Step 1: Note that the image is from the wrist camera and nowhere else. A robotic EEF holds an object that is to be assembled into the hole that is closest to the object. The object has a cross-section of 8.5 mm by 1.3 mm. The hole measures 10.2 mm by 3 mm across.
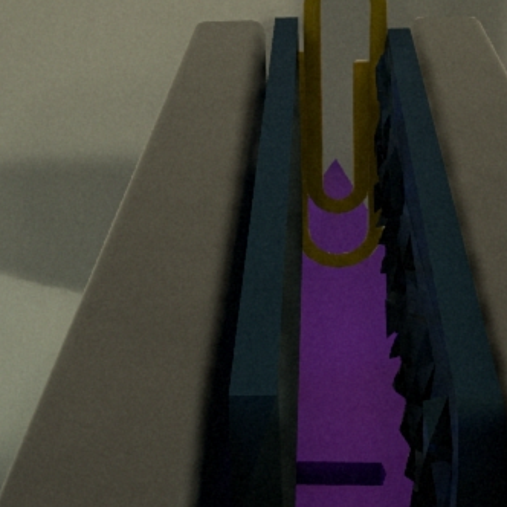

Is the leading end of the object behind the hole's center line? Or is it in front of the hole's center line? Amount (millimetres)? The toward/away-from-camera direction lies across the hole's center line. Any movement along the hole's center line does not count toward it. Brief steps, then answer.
Leading end at (338, 267), hole at (335, 473)
Gap along the axis ≈ 21.0 mm
Pushed straight in, it lands at (338, 423)
Its miss has a component of 50.2 px away from the viewer
Scale that way ≈ 7.27 px/mm
Offset = 50.2 / 7.27 = 6.9 mm
=> Behind, 6.9 mm
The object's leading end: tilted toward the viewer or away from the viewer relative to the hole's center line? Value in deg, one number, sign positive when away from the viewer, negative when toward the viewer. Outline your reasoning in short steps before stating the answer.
If it were straight, the object would be seen about 52° from end-on
It's seen about 58° from end-on
Its rear end leans 58 - 52 = 6° away from the viewer, so its leading end points toward the viewer
=> -6
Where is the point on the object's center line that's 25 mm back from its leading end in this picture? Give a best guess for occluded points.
(336, 15)
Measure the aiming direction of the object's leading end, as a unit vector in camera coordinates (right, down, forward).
[0.03, 0.88, 0.48]
